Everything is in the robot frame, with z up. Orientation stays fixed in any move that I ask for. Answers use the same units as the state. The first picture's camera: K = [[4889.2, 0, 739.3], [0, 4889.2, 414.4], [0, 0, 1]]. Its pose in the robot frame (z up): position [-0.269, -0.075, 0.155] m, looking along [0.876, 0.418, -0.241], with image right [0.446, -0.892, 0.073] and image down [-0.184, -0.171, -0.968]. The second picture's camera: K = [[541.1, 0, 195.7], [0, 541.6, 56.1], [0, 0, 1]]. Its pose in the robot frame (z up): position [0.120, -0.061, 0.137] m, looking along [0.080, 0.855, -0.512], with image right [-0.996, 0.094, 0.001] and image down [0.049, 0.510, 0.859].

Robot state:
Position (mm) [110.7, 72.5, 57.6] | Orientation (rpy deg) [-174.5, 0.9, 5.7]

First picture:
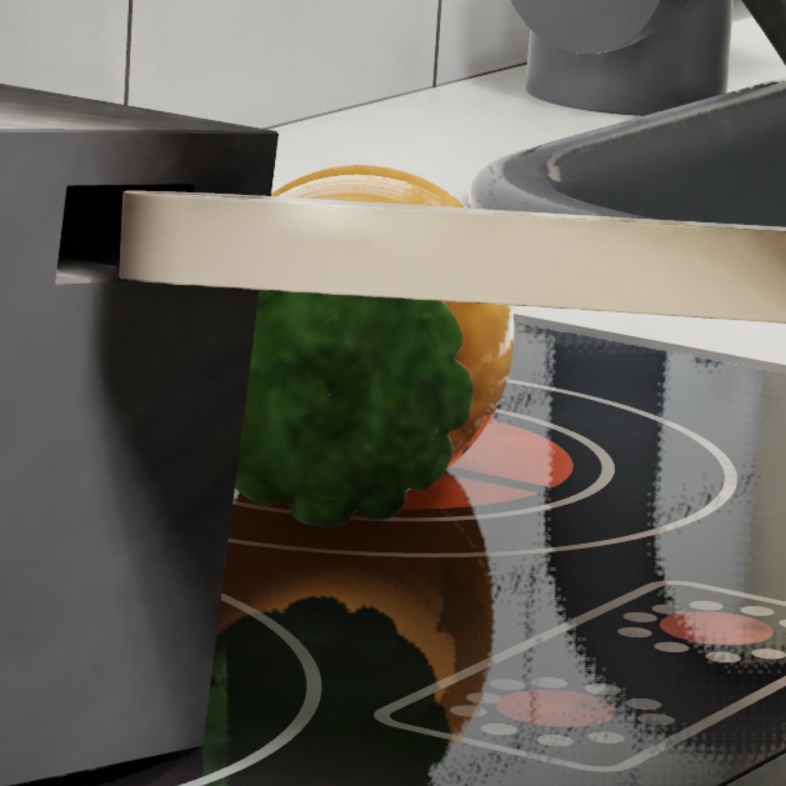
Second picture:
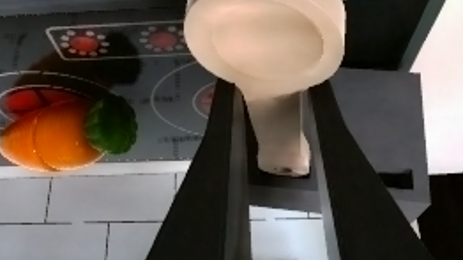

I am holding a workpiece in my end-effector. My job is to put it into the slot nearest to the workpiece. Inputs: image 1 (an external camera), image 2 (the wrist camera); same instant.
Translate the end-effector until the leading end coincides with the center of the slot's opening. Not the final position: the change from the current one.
[0.0, 0.9, -0.1]
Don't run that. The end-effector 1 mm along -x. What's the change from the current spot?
[-1.0, 0.0, 0.0]
